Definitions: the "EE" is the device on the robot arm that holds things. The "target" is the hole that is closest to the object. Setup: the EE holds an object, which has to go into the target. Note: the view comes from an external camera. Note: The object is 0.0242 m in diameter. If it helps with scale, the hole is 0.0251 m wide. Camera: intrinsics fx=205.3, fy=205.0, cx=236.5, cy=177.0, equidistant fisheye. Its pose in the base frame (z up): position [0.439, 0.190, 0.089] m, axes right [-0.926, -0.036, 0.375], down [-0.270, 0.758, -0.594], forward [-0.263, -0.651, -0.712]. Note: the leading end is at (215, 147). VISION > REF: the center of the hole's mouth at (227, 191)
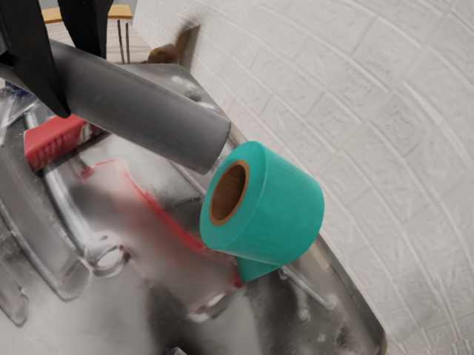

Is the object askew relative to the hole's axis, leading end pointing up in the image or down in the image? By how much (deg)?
Up, 1 deg

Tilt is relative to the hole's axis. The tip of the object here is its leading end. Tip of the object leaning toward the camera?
Yes

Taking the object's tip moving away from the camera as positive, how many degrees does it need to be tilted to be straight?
4°

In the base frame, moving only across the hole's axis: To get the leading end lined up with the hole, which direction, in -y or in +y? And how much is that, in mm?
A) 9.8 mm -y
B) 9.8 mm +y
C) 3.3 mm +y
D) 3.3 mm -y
B

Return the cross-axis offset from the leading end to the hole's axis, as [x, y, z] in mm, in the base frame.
[2.4, 9.8, -9.5]

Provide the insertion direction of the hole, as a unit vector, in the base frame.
[-0.97, 0.00, -0.24]

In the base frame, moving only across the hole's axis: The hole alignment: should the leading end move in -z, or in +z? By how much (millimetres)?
-z, 9.5 mm
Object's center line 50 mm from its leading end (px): (102, 93)
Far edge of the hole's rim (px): (217, 185)
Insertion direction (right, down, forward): [0.81, 0.41, 0.43]
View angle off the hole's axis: 65 deg
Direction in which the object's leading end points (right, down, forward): [0.84, 0.40, 0.37]
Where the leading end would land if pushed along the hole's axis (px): (241, 161)
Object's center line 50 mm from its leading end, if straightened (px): (101, 89)
